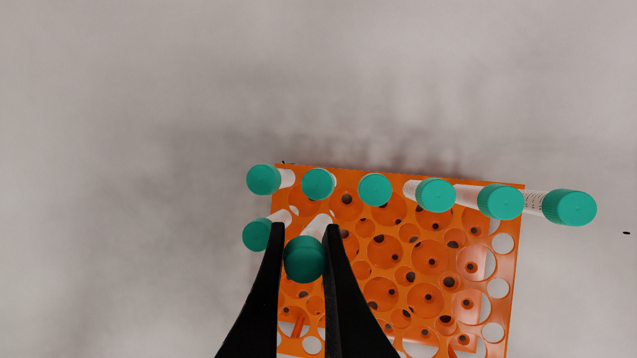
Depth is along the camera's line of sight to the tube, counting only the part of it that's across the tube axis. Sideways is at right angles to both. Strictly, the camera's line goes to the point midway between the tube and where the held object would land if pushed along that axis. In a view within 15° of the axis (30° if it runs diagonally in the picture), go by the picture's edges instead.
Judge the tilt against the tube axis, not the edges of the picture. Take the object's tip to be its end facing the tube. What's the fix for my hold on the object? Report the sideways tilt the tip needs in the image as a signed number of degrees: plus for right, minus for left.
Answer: 16.7°

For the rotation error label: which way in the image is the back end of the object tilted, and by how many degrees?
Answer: Right, 16.7°

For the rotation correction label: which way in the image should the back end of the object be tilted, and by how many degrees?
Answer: Left, 16.7°
